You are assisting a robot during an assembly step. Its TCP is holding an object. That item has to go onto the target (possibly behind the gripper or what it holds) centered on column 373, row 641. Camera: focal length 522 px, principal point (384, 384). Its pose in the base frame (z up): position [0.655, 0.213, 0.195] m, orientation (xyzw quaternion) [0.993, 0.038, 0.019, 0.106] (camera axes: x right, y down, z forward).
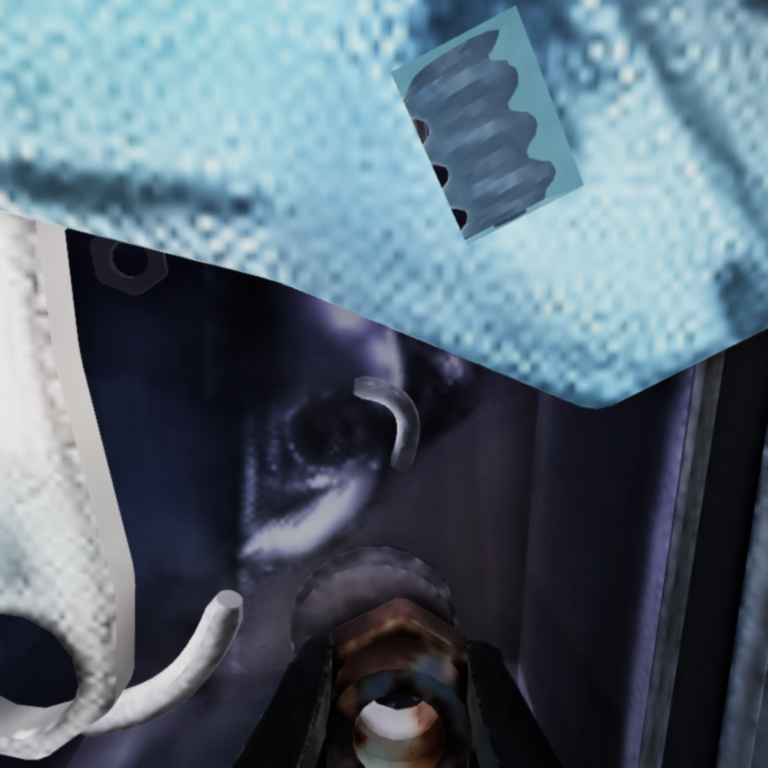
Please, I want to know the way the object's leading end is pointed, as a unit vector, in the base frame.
[0.06, -0.12, -0.99]
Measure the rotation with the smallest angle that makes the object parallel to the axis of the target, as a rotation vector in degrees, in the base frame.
[7, 4, 0]
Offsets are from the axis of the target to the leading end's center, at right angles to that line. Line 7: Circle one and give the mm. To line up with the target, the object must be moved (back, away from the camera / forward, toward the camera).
Forward, toward the camera, 3.8 mm
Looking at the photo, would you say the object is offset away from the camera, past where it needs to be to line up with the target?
Yes
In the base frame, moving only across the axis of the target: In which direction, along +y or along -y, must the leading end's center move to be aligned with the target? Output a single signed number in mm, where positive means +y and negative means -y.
3.3
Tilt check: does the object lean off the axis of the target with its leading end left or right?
right
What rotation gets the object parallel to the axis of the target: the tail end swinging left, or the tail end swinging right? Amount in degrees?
right, 3°
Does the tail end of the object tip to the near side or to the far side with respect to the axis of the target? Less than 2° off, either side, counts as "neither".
near side
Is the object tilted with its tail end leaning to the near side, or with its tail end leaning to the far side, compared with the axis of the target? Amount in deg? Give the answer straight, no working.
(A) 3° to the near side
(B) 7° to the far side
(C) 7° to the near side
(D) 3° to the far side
C
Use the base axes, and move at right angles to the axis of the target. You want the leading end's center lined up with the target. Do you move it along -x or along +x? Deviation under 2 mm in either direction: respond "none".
-x
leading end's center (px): (398, 669)
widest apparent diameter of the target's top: 163 px
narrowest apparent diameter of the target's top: 141 px
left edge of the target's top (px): (290, 645)
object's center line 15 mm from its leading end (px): (398, 732)
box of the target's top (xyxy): [291, 567, 454, 709]
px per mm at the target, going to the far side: 4.8
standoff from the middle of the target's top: 2.9 mm
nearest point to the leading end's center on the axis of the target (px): (374, 652)
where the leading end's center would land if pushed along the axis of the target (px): (397, 657)
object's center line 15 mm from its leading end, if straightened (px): (404, 743)
